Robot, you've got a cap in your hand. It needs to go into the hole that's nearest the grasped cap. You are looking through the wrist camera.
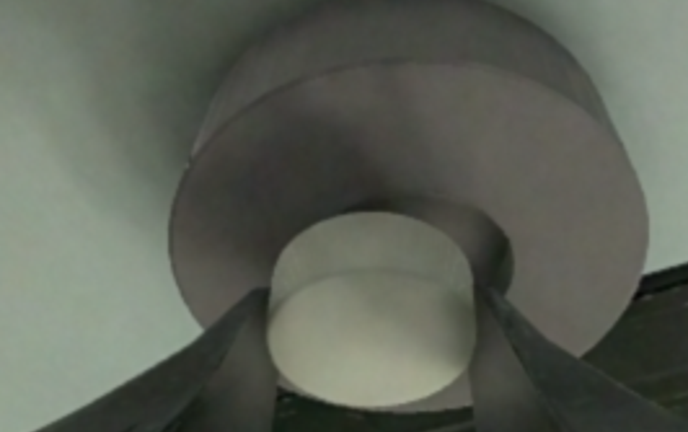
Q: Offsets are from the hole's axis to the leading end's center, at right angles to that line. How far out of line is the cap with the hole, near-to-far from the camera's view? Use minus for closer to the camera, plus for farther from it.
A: -2.4 mm
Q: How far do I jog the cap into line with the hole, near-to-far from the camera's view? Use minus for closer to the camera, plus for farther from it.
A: +2.4 mm
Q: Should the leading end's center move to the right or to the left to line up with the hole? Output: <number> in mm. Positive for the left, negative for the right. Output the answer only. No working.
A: -8.4
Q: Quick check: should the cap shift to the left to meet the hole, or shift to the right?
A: It should shift to the right.
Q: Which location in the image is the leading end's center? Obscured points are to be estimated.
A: (373, 288)
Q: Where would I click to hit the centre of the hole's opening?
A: (411, 272)
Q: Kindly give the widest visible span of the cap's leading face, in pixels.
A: 199 px
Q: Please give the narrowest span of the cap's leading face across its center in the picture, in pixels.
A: 141 px
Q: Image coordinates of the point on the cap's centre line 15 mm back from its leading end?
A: (372, 342)
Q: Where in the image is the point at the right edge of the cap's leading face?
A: (472, 287)
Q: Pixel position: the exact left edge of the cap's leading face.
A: (273, 289)
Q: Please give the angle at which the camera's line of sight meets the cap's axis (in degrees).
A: 46°
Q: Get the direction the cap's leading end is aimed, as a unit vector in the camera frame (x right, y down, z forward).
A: [-0.04, -0.61, 0.79]
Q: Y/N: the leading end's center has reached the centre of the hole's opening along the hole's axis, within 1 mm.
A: no
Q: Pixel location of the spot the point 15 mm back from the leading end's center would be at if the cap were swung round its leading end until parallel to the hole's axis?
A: (371, 342)
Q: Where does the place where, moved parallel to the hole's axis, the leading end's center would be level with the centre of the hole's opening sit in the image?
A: (374, 265)
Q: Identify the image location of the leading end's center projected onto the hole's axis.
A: (412, 295)
